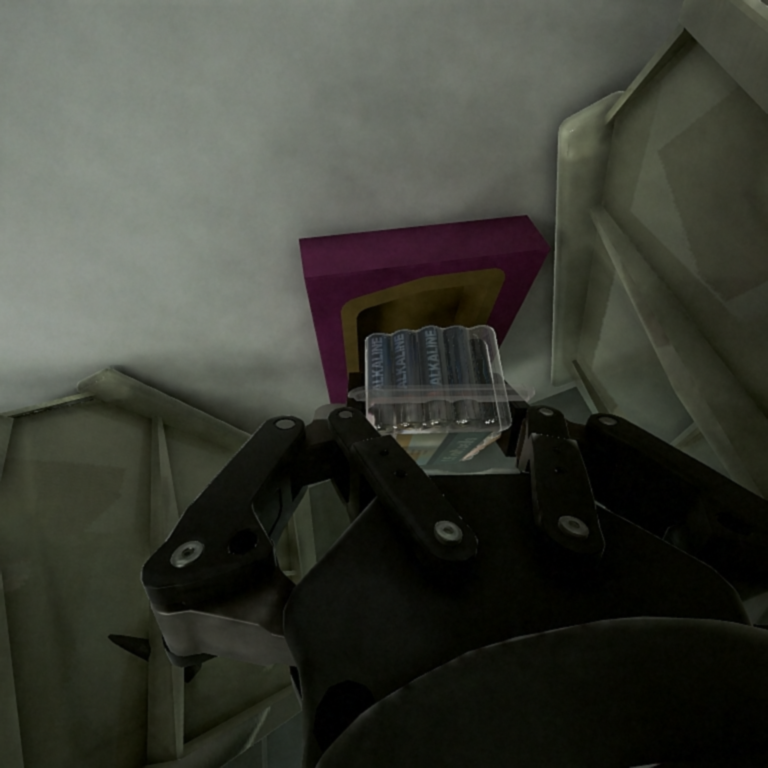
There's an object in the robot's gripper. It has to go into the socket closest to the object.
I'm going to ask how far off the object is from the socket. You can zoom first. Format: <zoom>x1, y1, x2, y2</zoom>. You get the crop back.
<zoom>310, 240, 560, 490</zoom>
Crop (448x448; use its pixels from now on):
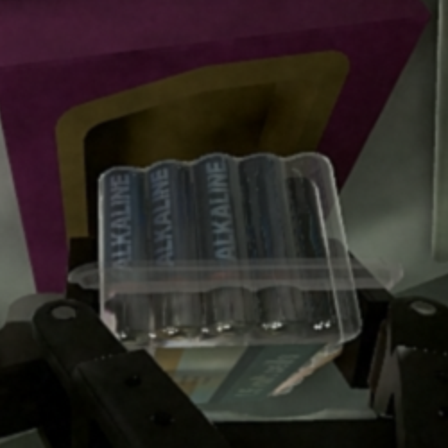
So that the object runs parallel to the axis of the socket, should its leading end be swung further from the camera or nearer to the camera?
further
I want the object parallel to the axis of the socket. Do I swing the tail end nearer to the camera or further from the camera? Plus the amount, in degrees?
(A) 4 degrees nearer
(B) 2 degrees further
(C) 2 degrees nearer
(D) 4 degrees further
A
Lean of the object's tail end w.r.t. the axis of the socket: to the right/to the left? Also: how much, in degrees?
left, 12 degrees
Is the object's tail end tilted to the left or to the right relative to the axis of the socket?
left
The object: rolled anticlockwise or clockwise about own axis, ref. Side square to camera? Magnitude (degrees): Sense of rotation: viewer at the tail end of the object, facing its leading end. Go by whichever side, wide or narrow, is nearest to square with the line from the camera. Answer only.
clockwise, 9 degrees
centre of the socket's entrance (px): [189, 184]
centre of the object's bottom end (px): [200, 217]
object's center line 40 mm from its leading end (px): [211, 360]
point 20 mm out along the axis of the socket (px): [208, 241]
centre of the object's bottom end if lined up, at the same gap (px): [201, 219]
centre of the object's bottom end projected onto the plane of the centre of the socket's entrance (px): [188, 182]
